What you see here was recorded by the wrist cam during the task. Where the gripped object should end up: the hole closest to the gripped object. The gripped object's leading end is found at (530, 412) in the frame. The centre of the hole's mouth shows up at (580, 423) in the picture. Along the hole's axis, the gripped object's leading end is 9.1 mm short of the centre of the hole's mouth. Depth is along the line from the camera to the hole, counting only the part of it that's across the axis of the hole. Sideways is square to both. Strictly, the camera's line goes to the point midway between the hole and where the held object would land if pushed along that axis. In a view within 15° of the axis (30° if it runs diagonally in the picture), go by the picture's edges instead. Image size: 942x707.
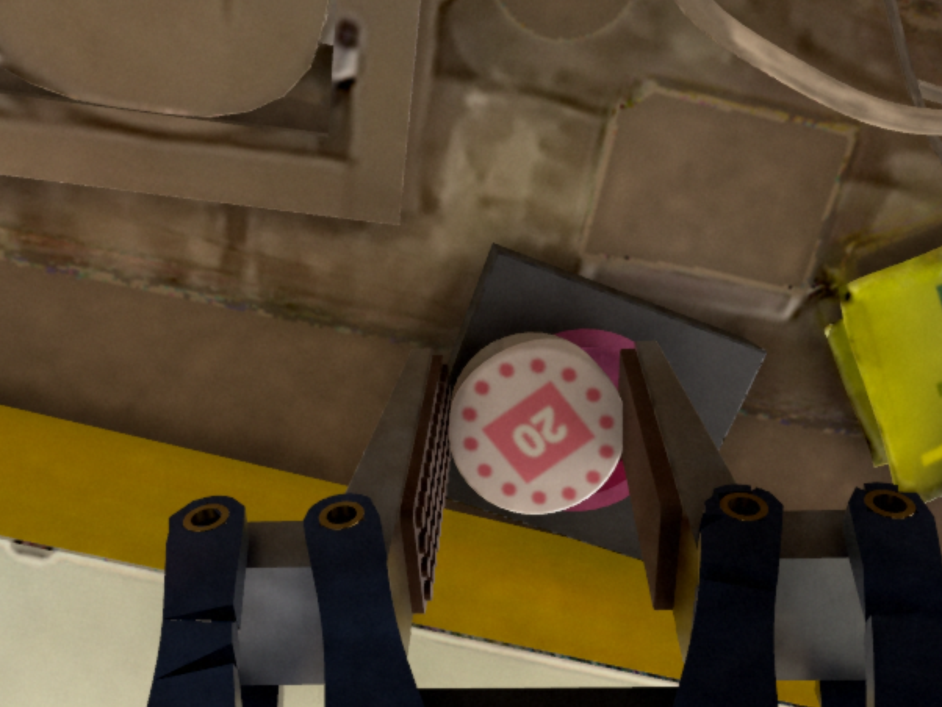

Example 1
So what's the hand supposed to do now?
Swing the gripped object's rear end 3° farther from the camera, pivoting on its leading end. Shift the gripped object 9.1 mm right and 10.8 mm farther from the camera. Then guide it straight in.
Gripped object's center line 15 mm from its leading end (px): (537, 432)
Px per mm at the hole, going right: 4.4
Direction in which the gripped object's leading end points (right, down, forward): [-0.04, -0.26, 0.97]
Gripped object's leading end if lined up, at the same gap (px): (588, 437)
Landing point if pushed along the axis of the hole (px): (526, 399)
